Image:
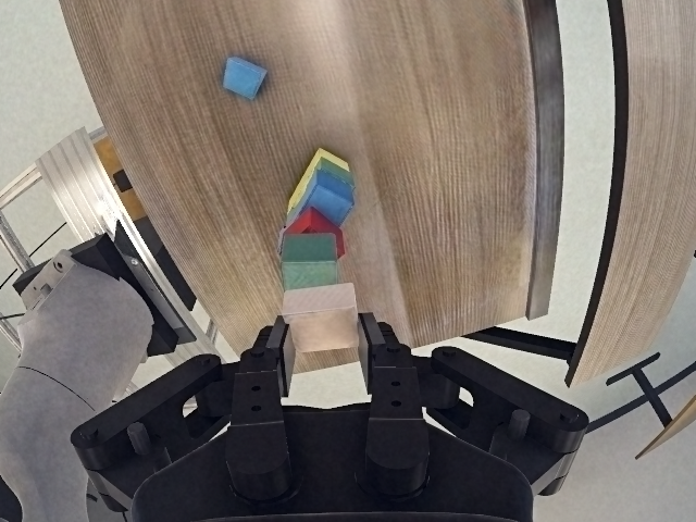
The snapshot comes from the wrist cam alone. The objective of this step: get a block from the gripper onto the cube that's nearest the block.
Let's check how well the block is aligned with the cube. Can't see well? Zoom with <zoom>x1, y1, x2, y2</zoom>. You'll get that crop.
<zoom>240, 180, 410, 350</zoom>
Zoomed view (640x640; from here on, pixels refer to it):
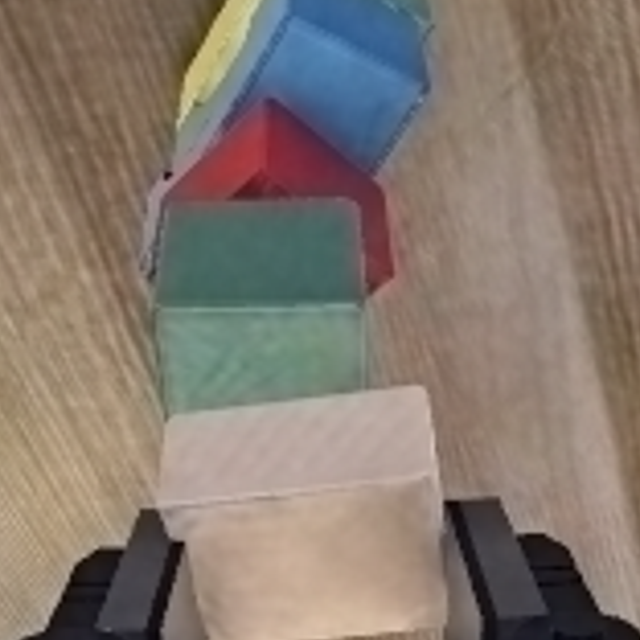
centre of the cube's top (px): (263, 388)
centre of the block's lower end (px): (313, 477)
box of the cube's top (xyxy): [148, 301, 369, 467]
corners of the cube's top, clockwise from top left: (148, 308), (369, 301), (369, 461), (169, 467)
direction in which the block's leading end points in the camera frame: [-0.06, -0.66, 0.75]
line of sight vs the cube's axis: 38.7°
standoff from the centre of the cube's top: 0.0280 m
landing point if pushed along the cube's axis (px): (309, 342)
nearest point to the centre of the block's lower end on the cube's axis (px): (261, 525)
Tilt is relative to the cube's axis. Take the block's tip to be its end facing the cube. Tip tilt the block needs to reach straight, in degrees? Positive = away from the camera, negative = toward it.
+6.0°
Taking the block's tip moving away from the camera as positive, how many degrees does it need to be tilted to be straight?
6.0°
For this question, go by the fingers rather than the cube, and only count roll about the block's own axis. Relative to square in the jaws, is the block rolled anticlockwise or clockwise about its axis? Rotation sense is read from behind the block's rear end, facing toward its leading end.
anticlockwise
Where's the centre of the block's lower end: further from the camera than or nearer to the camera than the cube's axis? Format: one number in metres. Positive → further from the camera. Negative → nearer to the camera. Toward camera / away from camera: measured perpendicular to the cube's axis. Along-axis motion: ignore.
-0.0084
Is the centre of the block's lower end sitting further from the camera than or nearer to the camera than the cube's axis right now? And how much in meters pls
0.0084 m nearer
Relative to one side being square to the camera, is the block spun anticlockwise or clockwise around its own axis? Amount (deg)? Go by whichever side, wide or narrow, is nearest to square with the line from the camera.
9.1° anticlockwise
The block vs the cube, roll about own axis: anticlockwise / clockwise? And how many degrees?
7.9° anticlockwise
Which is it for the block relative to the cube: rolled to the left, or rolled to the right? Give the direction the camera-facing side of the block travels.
left
